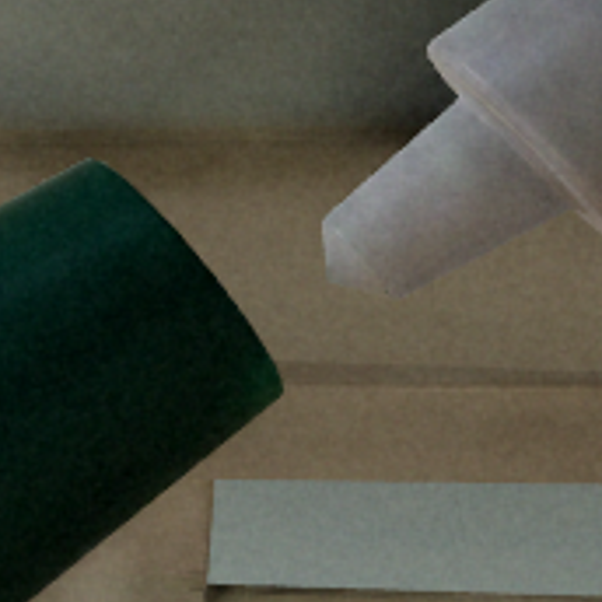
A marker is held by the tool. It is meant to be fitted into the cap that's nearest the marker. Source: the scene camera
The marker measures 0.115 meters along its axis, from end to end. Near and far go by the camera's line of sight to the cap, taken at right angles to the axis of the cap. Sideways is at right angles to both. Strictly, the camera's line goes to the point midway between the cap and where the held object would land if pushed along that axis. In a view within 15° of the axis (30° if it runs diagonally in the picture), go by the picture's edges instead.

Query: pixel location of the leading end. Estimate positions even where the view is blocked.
(327, 281)

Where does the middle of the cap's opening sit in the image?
(183, 271)

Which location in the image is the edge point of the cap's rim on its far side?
(170, 282)

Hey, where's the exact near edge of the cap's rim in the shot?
(198, 258)

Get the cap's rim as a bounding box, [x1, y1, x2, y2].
[101, 170, 272, 376]

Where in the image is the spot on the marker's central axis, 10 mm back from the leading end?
(487, 171)

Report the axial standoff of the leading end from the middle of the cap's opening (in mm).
5.2 mm

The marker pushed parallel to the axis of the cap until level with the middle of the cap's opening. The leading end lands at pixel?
(246, 334)

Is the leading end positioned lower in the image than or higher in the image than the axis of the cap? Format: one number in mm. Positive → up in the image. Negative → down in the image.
-4.2

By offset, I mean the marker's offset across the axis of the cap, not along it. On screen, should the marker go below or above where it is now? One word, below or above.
above

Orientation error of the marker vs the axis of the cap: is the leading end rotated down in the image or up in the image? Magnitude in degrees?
down, 1°

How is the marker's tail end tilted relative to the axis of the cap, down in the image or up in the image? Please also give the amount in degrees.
up, 1°

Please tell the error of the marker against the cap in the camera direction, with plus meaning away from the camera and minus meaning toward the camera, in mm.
-2.7 mm

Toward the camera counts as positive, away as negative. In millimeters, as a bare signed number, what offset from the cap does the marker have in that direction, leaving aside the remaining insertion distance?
2.7

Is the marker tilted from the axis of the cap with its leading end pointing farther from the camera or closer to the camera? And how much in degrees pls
farther, 13°

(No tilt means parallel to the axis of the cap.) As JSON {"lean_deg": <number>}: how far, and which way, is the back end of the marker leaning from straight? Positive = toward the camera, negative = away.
{"lean_deg": 13}
